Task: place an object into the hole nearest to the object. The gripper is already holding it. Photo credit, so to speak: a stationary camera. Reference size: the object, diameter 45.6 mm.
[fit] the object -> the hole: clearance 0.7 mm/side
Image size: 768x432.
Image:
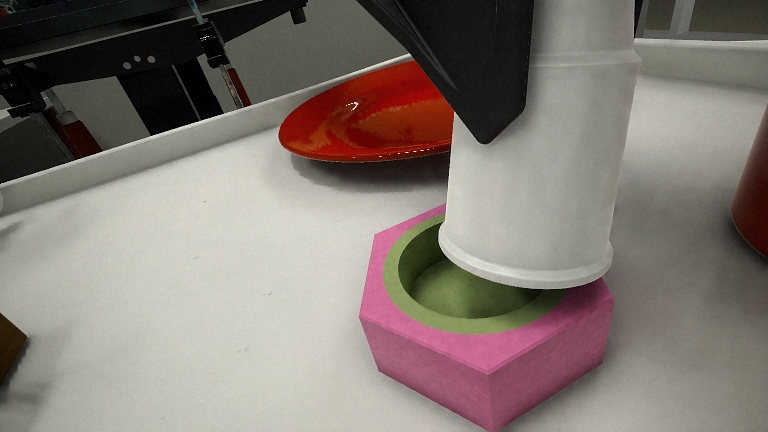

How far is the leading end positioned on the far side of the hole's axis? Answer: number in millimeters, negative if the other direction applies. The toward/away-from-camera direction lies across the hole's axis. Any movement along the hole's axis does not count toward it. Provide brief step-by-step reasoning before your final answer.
Leading end at (519, 243), hole at (470, 259)
Gap along the axis ≈ 8.5 mm
Pushed straight in, it lands at (519, 265)
Its miss has a component of 7.1 px toward the camera
Scale that way ≈ 2.2 px/mm
Offset = 7.1 / 2.2 = 3.2 mm
Answer: -3.2

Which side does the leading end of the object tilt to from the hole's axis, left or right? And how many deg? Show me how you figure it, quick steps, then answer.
Leading end at (519, 243)
50 mm back along its center line: (543, 51)
If it were straight, that would be at (517, 60)
The difference has a component of 31.8 px right
At about 4.9 px/mm, that's 31.8 / 4.9 = 6.5 mm
Its top leans asin(6.5 / 50) = 7° that way, so its leading end points left
Answer: Left, 7°

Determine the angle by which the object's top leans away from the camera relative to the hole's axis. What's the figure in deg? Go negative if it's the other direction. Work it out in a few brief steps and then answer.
If it were straight, the object would be seen about 51° from end-on
It's seen about 63° from end-on
Its top leans 63 - 51 = 12° away from the camera, so its leading end points toward the camera
Answer: 12
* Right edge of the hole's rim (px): (551, 257)
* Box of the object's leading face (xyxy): [438, 212, 611, 290]
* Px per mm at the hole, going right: 3.2
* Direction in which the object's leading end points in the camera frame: [0.04, 0.91, 0.40]
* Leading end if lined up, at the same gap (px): (468, 238)
